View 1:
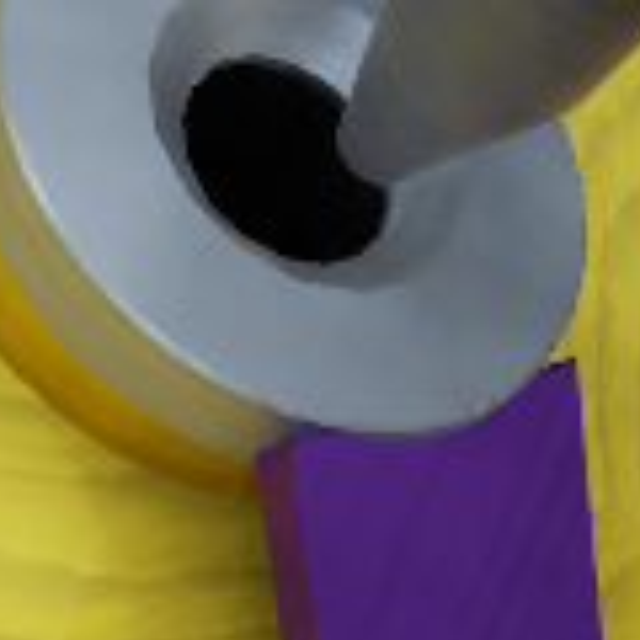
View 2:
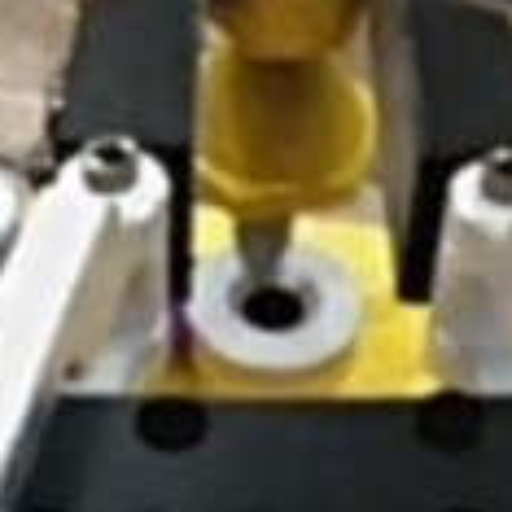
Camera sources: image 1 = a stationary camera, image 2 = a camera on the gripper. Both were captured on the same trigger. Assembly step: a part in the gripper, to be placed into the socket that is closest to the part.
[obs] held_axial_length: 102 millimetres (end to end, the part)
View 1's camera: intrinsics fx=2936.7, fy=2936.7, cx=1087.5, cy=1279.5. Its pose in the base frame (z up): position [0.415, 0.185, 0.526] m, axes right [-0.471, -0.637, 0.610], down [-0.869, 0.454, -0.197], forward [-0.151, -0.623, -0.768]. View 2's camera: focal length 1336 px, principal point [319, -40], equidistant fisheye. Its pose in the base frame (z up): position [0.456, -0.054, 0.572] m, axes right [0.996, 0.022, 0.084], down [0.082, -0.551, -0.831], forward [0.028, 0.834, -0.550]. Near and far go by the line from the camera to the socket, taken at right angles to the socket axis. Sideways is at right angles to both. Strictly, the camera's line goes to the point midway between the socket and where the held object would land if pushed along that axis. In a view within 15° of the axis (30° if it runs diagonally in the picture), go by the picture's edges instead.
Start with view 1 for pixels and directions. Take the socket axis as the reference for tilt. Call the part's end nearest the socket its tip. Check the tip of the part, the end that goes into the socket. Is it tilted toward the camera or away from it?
Toward the camera
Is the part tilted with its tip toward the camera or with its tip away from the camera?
It's tilted 4° with its tip toward the camera.
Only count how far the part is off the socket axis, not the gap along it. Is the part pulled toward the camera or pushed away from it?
pulled
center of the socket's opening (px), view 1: [310, 133]
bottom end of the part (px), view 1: [372, 151]
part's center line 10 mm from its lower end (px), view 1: [477, 37]
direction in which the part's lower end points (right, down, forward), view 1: [-0.65, 0.23, 0.72]
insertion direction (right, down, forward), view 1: [-0.61, 0.20, 0.77]
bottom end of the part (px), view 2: [258, 281]
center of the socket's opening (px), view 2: [274, 298]
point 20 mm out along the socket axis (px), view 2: [282, 213]
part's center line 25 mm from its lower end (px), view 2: [267, 177]
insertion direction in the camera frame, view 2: [-0.08, 0.83, 0.55]
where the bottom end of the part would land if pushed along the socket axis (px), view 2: [257, 296]
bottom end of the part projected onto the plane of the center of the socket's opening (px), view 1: [338, 189]
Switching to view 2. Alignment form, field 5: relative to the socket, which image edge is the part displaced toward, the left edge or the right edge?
Left edge
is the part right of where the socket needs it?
no
